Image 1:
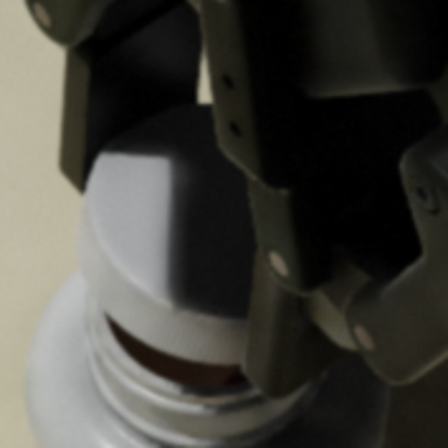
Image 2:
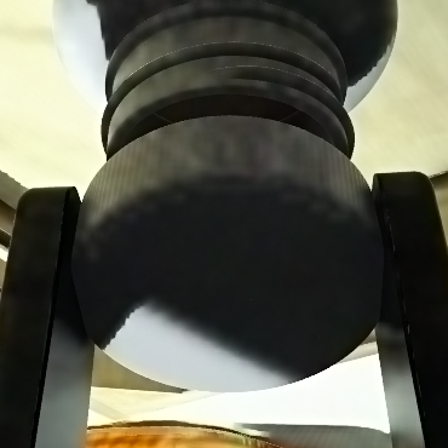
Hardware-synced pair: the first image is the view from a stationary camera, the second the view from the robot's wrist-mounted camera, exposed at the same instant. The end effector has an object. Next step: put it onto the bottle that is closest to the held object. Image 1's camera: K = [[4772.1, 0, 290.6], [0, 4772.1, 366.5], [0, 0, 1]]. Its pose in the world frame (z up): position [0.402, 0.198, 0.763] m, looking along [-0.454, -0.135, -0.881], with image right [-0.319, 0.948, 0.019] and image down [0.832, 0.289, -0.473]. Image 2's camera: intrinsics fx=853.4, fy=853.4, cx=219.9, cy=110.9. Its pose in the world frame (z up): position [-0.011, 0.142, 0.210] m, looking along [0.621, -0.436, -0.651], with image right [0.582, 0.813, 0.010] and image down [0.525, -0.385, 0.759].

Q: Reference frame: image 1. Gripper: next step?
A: Swing the object's rear end 11 degrees to the left and 8 degrees toward the viewer, pivoting on its leading end. Then guide it straight on.
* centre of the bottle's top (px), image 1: (208,293)
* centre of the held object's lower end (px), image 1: (209,254)
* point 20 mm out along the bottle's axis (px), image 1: (208,227)
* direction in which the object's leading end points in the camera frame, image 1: [-0.20, 0.58, 0.79]
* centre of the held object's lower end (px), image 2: (228,234)
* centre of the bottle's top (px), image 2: (227,167)
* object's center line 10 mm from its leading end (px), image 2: (229,290)
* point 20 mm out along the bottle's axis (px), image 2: (229,291)
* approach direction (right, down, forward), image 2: [-0.01, -0.76, 0.65]
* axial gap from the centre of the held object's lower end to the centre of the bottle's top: 1.16 cm
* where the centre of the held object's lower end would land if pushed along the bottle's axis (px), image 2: (226,166)
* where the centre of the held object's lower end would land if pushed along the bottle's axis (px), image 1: (209,292)
